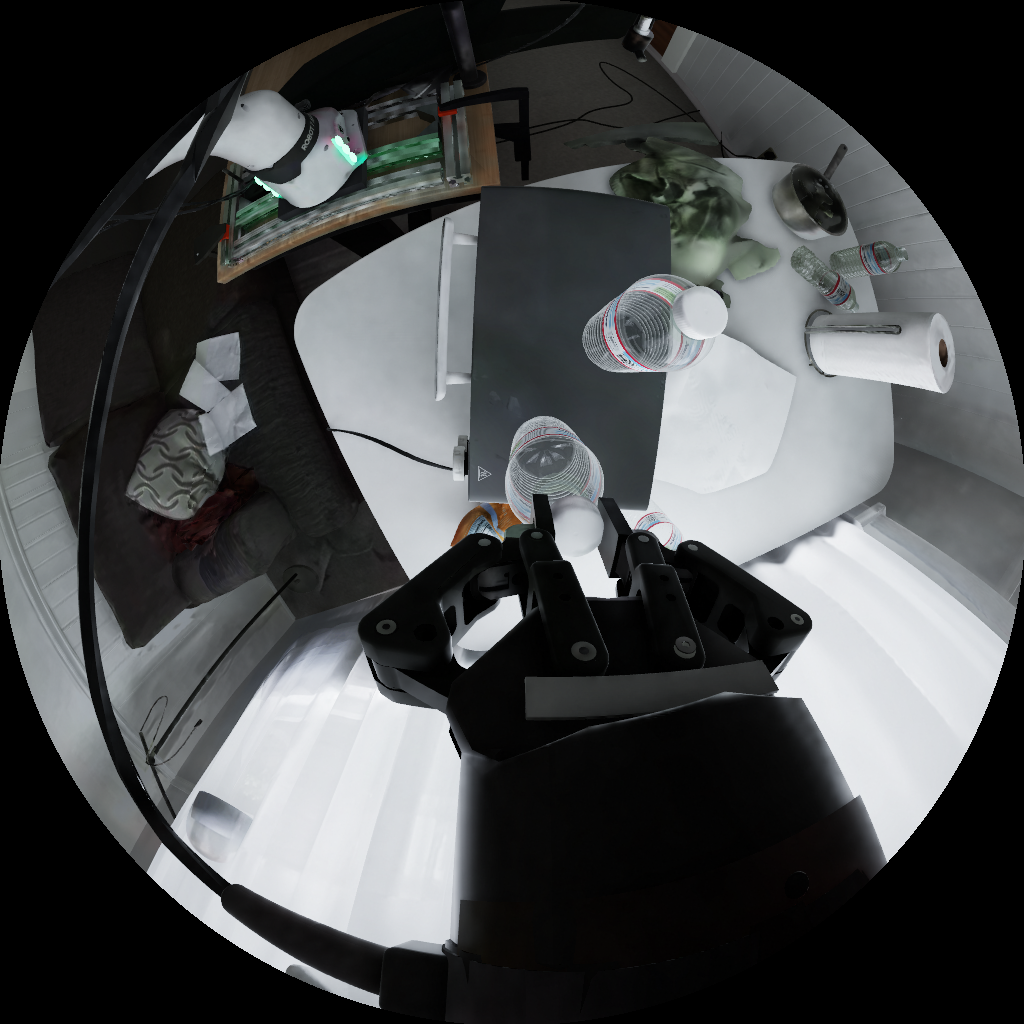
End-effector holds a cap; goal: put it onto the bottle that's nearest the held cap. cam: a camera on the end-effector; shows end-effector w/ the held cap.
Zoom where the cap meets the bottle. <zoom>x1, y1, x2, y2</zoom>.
<zoom>510, 450, 630, 570</zoom>
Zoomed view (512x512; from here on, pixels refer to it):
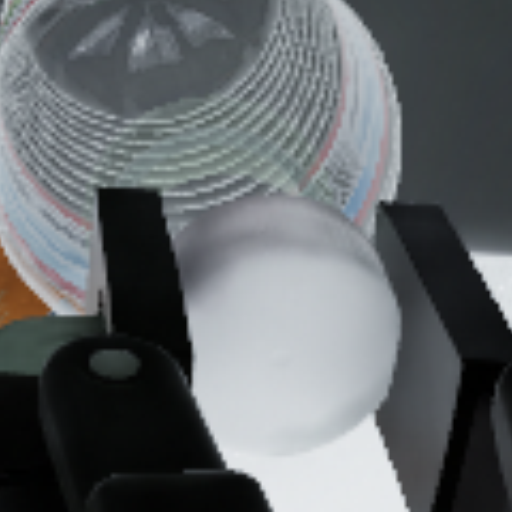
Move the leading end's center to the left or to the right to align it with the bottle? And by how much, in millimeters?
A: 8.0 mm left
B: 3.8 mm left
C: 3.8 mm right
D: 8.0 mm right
B
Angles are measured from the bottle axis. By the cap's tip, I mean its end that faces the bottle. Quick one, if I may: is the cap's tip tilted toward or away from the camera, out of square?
Toward
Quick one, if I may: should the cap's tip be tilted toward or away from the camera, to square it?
Away
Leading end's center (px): (266, 305)
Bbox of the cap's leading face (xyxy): [142, 193, 385, 408]
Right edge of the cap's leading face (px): (384, 273)
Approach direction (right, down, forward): [0.04, -0.36, 0.93]
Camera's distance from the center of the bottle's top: 18.8 cm
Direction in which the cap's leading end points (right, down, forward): [0.00, -0.47, 0.88]
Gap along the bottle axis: 23.3 mm
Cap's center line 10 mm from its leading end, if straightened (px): (277, 343)
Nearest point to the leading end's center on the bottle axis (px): (231, 312)
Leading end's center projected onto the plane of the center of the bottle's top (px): (244, 232)
